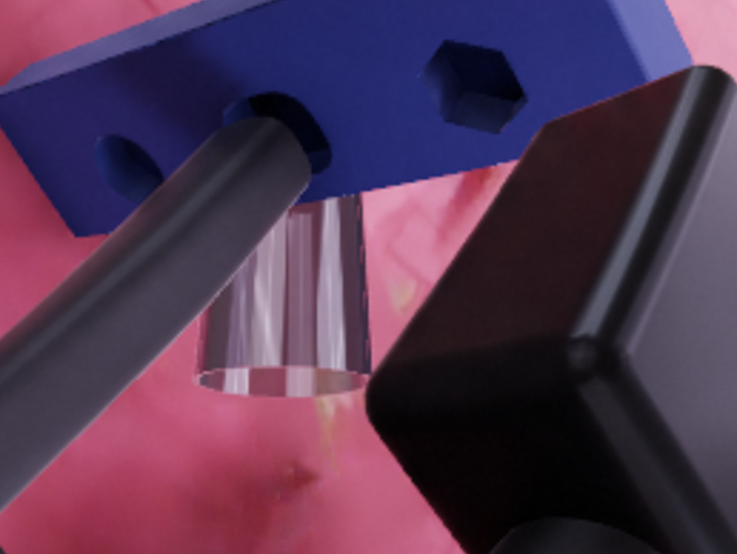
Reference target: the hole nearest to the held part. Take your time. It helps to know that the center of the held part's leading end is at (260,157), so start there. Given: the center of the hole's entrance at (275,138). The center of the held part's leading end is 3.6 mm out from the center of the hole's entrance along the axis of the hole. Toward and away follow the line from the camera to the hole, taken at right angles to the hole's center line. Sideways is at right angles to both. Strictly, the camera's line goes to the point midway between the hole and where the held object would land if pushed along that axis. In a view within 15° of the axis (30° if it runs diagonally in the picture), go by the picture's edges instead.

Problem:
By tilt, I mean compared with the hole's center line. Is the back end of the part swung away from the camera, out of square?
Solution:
No

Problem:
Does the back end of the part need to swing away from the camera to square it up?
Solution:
Yes

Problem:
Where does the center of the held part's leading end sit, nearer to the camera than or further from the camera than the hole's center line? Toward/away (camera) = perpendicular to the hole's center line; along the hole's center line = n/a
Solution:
further

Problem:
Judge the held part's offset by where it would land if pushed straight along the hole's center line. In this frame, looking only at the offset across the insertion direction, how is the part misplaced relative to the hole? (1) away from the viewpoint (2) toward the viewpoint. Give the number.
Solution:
1

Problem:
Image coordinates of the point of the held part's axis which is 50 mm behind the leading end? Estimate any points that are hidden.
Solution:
(145,284)

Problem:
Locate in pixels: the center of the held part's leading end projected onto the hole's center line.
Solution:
(268,147)

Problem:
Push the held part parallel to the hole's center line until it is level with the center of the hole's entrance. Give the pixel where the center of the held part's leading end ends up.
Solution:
(268,149)
